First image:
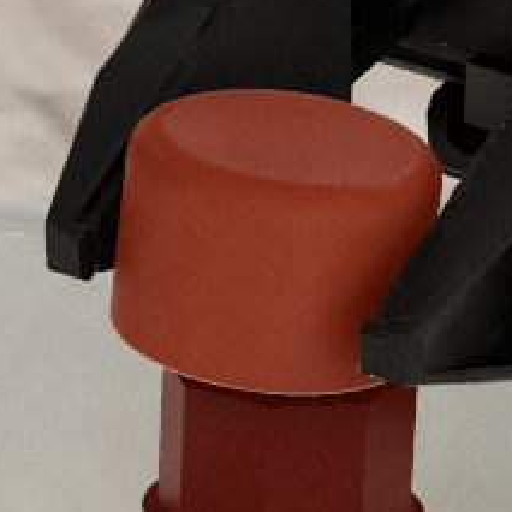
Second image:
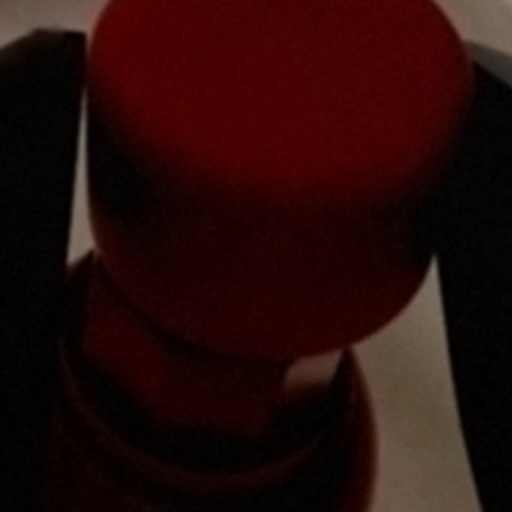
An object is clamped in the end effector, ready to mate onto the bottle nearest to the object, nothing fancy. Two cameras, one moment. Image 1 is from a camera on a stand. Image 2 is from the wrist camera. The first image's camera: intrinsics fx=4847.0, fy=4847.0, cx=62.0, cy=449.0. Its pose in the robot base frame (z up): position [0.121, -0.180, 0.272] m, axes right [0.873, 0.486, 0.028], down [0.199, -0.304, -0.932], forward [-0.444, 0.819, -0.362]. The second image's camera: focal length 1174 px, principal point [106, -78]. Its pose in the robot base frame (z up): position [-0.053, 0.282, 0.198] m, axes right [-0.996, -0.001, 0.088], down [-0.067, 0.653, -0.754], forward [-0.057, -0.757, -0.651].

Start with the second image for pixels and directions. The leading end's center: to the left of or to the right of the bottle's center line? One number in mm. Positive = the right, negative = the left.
+1.6
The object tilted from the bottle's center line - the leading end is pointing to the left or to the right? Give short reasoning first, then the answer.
Leading end at [259, 203]
20 mm back along its center line: [280, 45]
If it were straight, that would be at [303, 48]
The difference has a component of 23.1 px to the left
At about 13.12 px/mm, that's 23.1 / 13.12 = 1.8 mm
Its tail end leans asin(1.8 / 20) = 5° that way, so its leading end points to the right
=> Right
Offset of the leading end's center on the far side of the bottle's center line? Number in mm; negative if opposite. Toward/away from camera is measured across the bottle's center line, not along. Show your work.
The second image: leading end at [259, 203], bottle at [230, 237]
The first image: leading end at [264, 331], bottle at [288, 364]
Let g be the gap along the axis, d the offset away from the second image's camera, and s the offset to the right in the second image
s ≈ 1.6 mm
In the second image it looks 3.5 mm out along the axis: 0.59 g + 0.81 d - 0.01 s = 3.5
In the first image it looks 3.1 mm out along the axis: 0.94 g - 0.25 d + 0.24 s = 3.1
Solving: g = 3.4 mm, d = 1.9 mm
=> +1.9
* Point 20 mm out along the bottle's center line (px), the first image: [297, 169]
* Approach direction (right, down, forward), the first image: [-0.03, 0.93, 0.36]
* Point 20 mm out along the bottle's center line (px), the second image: [271, 89]
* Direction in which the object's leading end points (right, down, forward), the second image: [0.00, 0.77, 0.64]
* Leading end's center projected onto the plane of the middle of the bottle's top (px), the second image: [252, 225]
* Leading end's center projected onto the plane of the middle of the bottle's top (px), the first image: [262, 364]
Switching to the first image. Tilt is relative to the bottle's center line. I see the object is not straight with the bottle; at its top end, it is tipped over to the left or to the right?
It is tipped to the right.
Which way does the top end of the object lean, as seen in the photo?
Right
